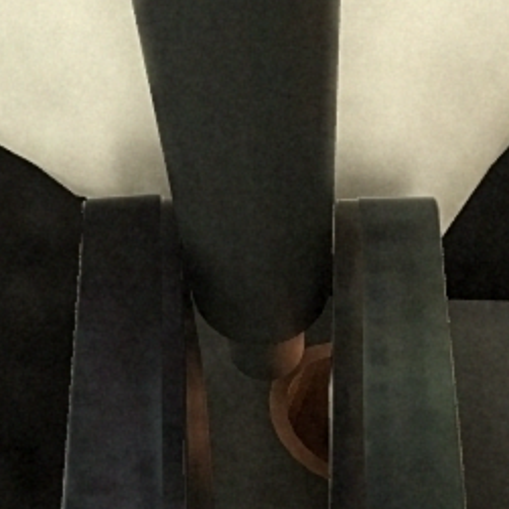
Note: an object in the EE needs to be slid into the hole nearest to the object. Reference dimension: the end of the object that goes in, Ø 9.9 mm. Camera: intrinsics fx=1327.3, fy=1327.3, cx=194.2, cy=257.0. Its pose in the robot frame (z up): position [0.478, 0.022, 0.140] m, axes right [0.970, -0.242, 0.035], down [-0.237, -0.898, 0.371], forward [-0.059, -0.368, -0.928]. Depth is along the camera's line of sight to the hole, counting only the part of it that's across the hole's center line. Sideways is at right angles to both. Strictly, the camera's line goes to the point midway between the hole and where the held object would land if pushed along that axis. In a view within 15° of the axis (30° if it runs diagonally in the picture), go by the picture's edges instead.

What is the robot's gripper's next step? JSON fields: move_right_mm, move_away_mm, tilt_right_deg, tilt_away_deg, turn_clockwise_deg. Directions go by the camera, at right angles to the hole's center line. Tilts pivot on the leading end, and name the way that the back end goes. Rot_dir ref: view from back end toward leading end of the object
{"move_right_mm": 8.5, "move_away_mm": 0.0, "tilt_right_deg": 7, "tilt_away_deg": 18, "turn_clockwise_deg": 0}

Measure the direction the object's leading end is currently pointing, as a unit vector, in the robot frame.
[-0.08, -0.73, -0.68]

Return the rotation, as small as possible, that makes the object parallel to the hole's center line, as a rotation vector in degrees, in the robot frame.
[-12, 11, -11]

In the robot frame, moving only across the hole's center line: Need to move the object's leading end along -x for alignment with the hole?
no
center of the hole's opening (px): [353, 412]
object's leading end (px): [266, 345]
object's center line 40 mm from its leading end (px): [243, 73]
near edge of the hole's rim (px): [334, 466]
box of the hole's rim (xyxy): [285, 355, 420, 472]
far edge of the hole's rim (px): [371, 361]
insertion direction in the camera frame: [-0.15, 0.63, 0.76]
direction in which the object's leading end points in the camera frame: [0.08, 0.42, 0.90]
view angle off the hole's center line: 36.3°
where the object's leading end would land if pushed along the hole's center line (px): [256, 373]
